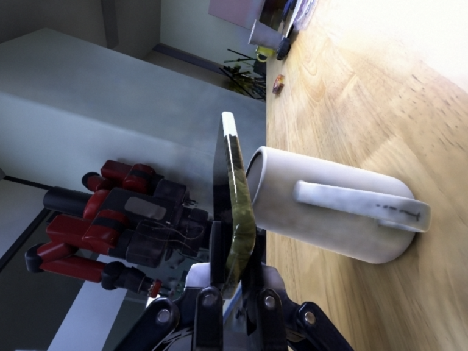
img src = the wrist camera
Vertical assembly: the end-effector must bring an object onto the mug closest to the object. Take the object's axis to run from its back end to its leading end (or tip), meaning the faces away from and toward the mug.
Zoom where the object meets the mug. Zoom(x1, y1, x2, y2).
zoom(100, 40, 390, 330)
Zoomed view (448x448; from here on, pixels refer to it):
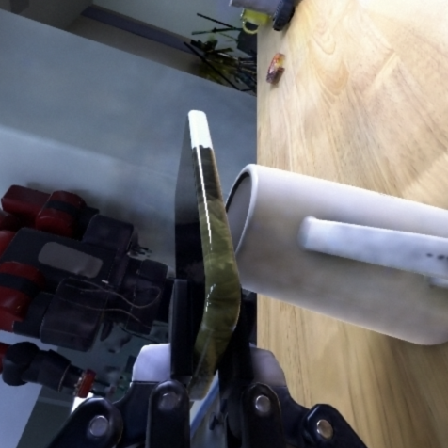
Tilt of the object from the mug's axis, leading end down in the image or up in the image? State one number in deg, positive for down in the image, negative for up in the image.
-11
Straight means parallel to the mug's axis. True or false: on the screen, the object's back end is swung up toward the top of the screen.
False
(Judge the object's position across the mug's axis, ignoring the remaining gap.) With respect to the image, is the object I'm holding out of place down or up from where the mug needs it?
down
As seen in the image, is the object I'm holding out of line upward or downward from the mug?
downward
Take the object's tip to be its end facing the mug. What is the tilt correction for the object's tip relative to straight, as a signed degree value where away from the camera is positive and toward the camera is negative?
-2°
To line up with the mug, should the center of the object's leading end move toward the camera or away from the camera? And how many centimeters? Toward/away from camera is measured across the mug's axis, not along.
Hard to tell from this view: somewhere between 1.00 cm away and 2.10 cm away. A closer look or another angle would help.
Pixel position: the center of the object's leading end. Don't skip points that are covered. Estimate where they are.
(206, 226)
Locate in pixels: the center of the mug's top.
(231, 220)
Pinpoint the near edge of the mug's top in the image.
(247, 223)
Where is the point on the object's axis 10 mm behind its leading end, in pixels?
(187, 225)
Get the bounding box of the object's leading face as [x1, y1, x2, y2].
[190, 108, 250, 404]
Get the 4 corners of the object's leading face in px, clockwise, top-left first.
(206, 108), (250, 304), (206, 404), (190, 197)
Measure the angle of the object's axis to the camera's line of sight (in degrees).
79 deg
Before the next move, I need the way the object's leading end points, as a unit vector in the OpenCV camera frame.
[0.98, 0.09, 0.18]
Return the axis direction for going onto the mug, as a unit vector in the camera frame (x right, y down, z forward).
[0.95, 0.27, 0.14]
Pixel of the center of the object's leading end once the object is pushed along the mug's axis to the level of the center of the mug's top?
(232, 233)
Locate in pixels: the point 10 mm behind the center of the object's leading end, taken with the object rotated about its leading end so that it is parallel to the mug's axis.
(188, 221)
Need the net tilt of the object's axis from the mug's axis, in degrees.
11 deg
